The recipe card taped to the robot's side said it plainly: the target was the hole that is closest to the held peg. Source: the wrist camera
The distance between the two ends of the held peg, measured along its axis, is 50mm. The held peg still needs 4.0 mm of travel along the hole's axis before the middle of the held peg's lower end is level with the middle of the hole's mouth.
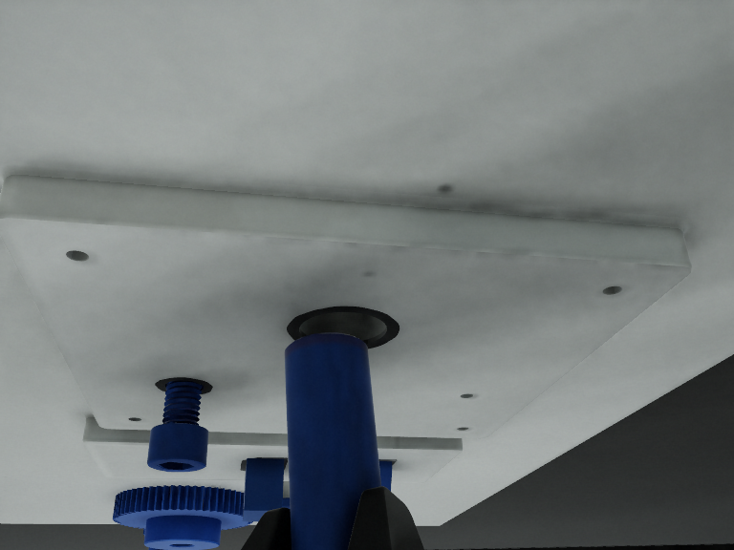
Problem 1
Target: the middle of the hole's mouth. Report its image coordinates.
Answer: [343, 330]
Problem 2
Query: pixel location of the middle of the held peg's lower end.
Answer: [326, 349]
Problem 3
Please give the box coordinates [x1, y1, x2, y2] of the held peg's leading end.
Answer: [284, 331, 367, 366]
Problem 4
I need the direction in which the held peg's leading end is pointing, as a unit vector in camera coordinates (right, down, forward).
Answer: [-0.08, -0.86, 0.51]
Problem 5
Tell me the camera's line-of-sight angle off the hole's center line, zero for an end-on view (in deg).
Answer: 66.9 degrees
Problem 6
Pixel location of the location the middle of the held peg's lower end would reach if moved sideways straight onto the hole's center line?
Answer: [343, 349]
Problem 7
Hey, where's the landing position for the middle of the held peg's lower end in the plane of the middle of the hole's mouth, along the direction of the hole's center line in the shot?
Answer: [326, 330]
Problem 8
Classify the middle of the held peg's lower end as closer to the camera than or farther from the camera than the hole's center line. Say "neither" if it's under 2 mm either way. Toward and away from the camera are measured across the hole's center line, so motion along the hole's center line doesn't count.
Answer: neither
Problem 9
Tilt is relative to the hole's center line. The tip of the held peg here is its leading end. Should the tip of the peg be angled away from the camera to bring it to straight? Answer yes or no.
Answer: no
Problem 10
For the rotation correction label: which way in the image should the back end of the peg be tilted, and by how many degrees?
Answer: Left, 3.3°
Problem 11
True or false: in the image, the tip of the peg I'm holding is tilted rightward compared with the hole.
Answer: False
